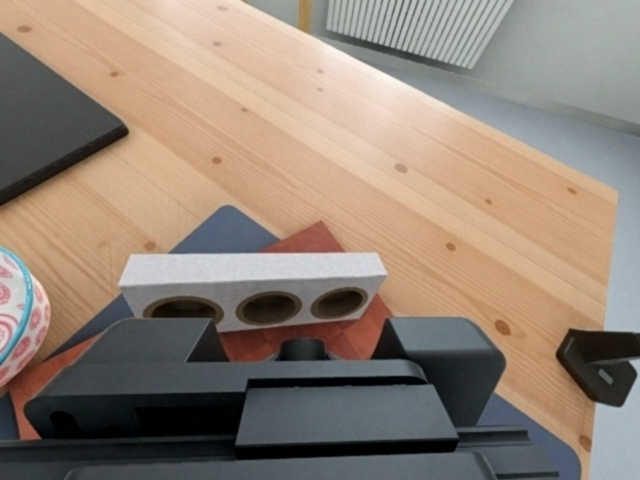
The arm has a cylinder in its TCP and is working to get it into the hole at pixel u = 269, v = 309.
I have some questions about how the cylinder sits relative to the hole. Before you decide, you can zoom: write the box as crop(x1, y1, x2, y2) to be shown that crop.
crop(190, 220, 380, 410)
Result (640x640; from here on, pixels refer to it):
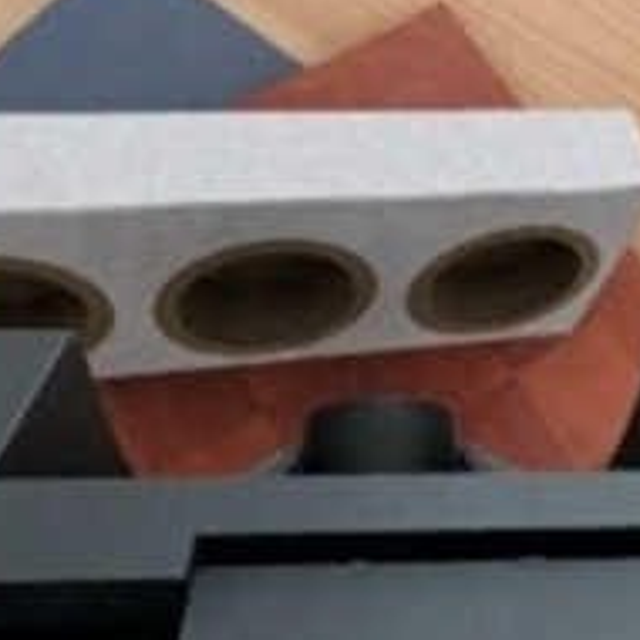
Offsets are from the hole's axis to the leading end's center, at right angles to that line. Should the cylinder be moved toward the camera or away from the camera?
toward the camera
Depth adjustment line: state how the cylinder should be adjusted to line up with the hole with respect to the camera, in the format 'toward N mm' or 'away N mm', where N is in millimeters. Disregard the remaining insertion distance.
toward 8.8 mm
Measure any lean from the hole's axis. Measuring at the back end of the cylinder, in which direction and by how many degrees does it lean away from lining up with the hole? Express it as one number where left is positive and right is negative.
+10°
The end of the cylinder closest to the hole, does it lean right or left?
It leans right.
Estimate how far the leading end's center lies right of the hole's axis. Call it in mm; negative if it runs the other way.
18.2
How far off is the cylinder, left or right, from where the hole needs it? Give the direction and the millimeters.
18.2 mm right
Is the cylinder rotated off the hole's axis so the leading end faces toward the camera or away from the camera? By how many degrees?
Toward, 6 degrees
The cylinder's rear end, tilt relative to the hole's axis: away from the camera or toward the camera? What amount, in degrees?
Away, 6 degrees
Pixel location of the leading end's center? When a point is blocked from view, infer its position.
(381, 420)
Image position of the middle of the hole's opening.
(268, 302)
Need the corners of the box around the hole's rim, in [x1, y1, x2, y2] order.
[175, 252, 356, 346]
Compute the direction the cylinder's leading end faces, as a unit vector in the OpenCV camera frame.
[-0.03, -0.78, 0.63]
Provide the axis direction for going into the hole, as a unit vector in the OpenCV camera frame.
[-0.21, -0.70, 0.68]
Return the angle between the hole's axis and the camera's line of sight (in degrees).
60 degrees
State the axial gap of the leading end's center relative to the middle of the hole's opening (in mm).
23.2 mm
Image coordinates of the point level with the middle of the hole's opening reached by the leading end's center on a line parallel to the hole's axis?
(362, 308)
